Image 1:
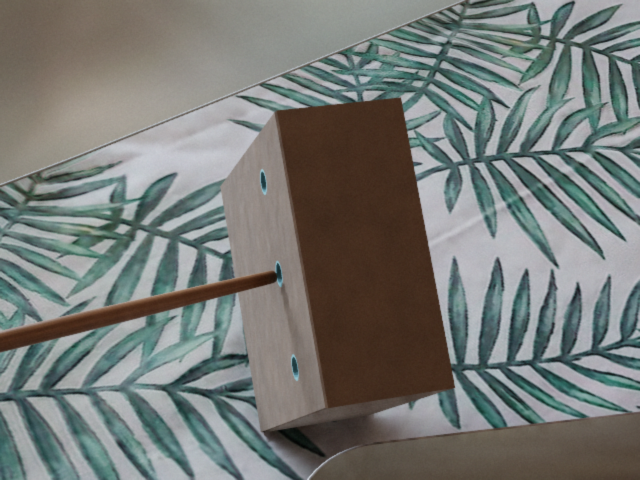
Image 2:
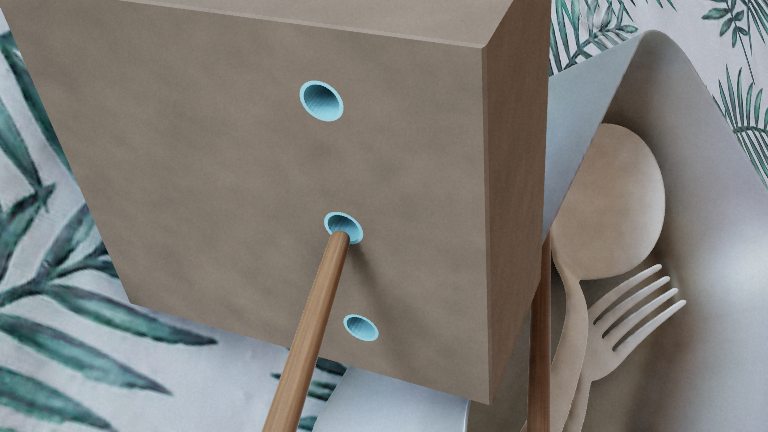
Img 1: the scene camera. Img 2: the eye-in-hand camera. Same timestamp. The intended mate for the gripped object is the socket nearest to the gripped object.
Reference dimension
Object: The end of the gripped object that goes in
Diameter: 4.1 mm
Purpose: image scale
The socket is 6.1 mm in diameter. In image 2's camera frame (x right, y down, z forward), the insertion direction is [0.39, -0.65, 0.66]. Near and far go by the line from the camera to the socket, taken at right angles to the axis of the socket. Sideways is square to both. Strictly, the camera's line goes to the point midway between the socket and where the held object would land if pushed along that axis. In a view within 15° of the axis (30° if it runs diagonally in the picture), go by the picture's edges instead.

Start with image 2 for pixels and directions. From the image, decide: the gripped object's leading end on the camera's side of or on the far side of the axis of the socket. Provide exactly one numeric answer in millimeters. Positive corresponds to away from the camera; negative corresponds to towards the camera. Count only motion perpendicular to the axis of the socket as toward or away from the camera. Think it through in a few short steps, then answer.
Image 2: leading end at (341, 234), socket at (343, 228)
Image 1: leading end at (275, 275), socket at (279, 273)
Let g be the gap along the axis, d the offset away from image 2's camera, and s the offset to the right in image 2
s ≈ 0.3 mm
In image 2 it looks 1.1 mm out along the axis: 0.78 g + 0.63 d = 1.1
In image 1 it looks 0.5 mm across the axis (down is positive): 0.93 d + 0.36 s = 0.5
Solving: g = 1.1 mm, d = 0.4 mm
Answer: +0.4
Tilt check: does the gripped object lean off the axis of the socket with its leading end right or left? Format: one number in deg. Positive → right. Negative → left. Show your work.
Leading end at (341, 234)
30 mm back along its center line: (293, 385)
If it were straight, that would be at (258, 365)
The difference has a component of 40.4 px right
At about 6.59 px/mm, that's 40.4 / 6.59 = 6.1 mm
Its back end leans asin(6.1 / 30) = 12° that way, so its leading end points left
Answer: -12
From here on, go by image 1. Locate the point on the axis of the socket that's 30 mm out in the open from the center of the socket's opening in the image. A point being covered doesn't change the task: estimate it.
(174, 288)
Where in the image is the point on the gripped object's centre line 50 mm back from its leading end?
(108, 315)
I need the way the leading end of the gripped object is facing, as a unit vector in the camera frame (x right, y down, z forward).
[0.88, -0.20, 0.43]
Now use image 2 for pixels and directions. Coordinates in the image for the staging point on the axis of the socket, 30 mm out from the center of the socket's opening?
(260, 357)
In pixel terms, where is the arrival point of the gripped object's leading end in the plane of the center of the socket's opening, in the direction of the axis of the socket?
(344, 230)
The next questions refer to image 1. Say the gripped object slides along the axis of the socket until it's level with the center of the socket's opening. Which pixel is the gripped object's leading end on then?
(279, 275)
